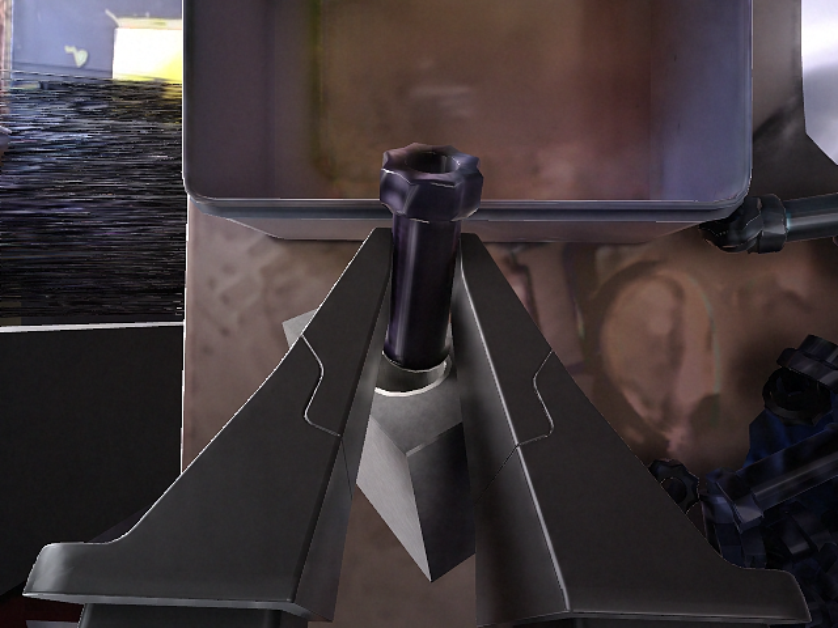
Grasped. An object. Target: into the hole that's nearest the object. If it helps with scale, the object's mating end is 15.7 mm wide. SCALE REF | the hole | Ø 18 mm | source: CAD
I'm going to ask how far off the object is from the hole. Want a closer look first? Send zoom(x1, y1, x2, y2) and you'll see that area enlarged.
zoom(210, 50, 580, 420)
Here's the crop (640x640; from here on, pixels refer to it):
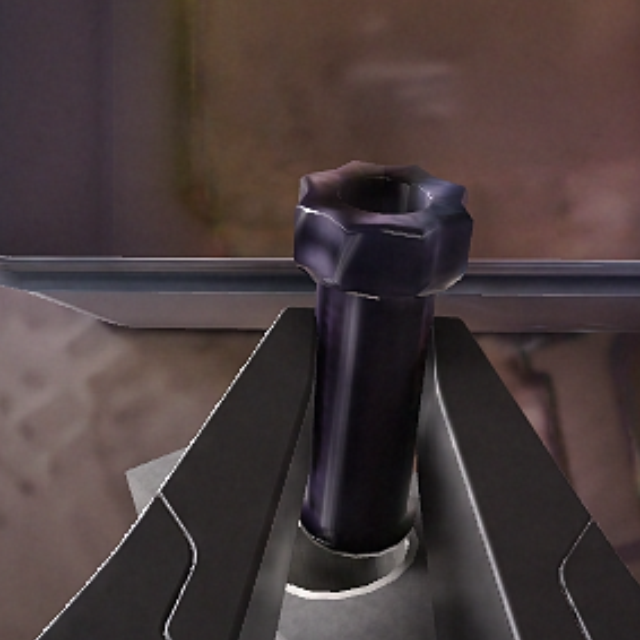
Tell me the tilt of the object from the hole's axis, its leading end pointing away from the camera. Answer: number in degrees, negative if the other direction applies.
10
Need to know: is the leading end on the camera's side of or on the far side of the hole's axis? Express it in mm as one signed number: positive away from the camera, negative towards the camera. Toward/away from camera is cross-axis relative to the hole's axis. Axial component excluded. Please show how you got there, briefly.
Leading end at x=356, y=518, hole at x=340, y=549
Gap along the axis ≈ 2.9 mm
Pushed straight in, it lands at x=359, y=535
Its miss has a component of 10.6 px away from the camera
Scale that way ≈ 4.21 px/mm
Offset = 10.6 / 4.21 = 2.5 mm
Final answer: 2.5
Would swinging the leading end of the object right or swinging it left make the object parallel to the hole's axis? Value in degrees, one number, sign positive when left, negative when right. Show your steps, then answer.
Leading end at x=356, y=518
30 mm back along its center line: x=373, y=325
If it were straight, that would be at x=321, y=310
The difference has a component of 47.2 px right
At about 8.49 px/mm, that's 47.2 / 8.49 = 5.6 mm
Its tail end leans asin(5.6 / 30) = 11° that way, so its leading end points left
Final answer: -11
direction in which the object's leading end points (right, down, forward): [-0.07, 0.79, 0.62]
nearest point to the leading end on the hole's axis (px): x=337, y=532
